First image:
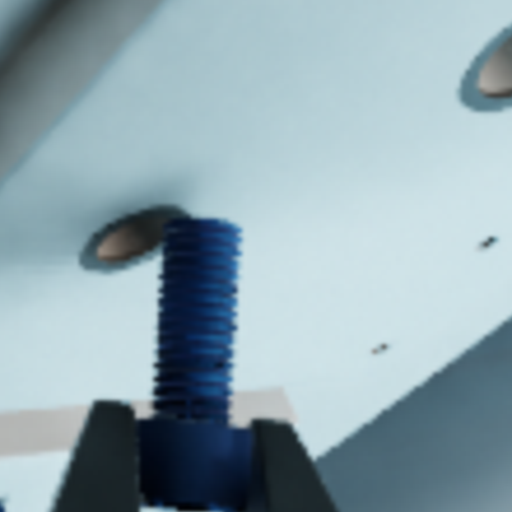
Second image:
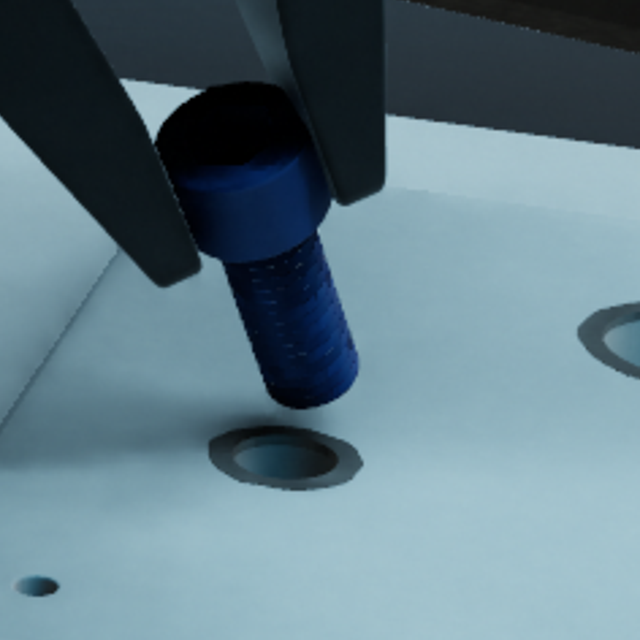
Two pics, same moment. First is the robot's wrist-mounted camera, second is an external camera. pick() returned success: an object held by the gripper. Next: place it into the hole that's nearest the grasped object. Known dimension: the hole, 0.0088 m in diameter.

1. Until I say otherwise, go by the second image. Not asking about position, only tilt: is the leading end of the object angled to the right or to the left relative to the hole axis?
right

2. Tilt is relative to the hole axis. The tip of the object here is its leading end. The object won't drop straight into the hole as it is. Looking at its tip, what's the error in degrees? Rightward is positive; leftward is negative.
+16°

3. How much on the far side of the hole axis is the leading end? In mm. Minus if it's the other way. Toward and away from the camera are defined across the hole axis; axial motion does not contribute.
8

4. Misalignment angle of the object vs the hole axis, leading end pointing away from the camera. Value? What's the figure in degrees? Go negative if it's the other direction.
25

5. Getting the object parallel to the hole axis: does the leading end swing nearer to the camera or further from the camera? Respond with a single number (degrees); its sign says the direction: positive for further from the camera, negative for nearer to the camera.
-25

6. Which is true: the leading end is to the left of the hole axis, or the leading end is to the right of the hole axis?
right

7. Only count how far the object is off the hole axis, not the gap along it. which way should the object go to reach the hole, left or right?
left

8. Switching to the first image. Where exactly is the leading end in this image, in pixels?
[203, 227]

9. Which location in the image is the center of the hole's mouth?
[135, 240]

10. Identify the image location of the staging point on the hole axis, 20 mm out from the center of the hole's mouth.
[211, 406]

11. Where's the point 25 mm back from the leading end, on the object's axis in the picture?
[183, 475]

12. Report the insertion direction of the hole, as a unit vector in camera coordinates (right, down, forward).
[-0.36, -0.82, 0.45]

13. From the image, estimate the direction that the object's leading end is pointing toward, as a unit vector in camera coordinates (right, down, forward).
[0.09, -0.96, 0.26]

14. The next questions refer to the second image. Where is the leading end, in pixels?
[314, 376]

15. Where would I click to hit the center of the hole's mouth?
[285, 457]

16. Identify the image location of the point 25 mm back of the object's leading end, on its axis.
[242, 168]

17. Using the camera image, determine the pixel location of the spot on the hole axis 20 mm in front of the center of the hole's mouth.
[301, 232]

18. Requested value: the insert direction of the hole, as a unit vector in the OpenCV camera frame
[-0.12, 0.90, 0.42]

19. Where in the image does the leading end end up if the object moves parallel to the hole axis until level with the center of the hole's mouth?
[310, 419]

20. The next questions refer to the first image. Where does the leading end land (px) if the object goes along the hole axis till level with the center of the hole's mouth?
[187, 195]

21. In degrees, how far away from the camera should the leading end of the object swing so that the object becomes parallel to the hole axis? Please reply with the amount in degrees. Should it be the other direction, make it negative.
8

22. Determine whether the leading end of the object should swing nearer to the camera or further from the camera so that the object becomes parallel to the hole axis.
further
